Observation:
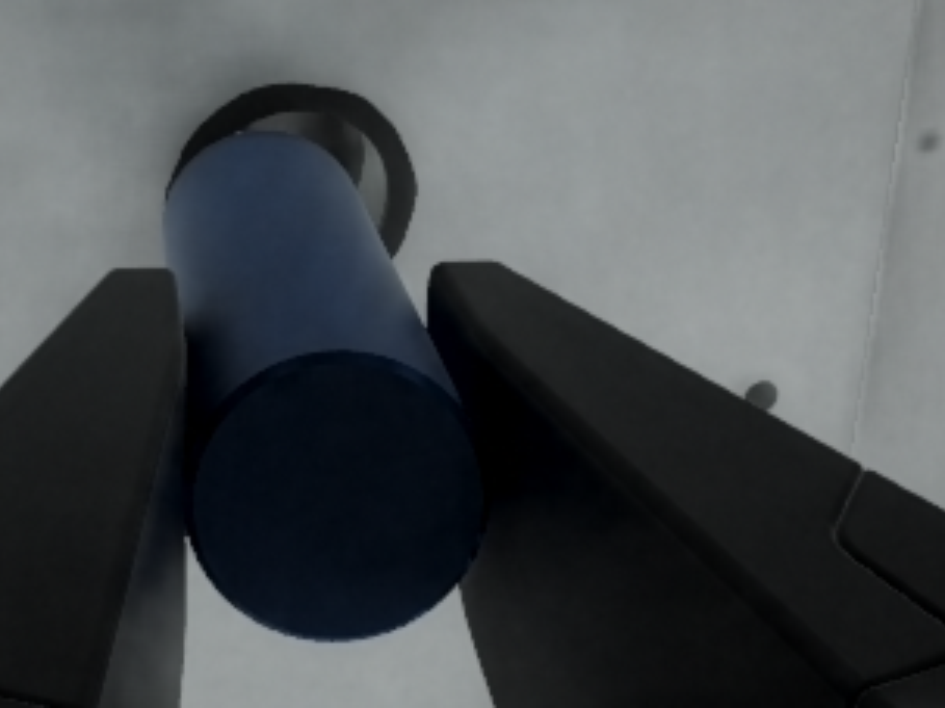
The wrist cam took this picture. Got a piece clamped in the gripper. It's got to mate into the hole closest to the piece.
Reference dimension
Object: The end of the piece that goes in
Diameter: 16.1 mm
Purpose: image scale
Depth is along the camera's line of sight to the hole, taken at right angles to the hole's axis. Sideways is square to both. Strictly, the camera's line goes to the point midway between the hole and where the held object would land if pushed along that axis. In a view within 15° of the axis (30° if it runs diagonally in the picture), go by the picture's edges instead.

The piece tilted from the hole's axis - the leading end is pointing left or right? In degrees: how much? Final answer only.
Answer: 3 deg right
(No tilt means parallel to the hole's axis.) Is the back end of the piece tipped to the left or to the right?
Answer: left
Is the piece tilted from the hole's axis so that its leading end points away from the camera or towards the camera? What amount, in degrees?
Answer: 13 deg away
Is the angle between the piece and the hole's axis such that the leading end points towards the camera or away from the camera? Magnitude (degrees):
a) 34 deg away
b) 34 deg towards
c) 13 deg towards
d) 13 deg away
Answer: d
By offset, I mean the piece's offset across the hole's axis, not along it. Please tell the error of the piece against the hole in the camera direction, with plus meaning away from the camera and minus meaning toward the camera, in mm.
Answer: -4.3 mm
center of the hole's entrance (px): (292, 204)
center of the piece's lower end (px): (262, 226)
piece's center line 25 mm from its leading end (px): (292, 333)
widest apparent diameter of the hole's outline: 201 px
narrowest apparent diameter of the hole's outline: 175 px
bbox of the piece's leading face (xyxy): [162, 128, 362, 322]
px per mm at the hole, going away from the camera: 10.3
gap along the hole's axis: 8.7 mm
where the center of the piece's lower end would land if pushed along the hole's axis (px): (240, 180)
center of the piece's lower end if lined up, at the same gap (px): (317, 251)
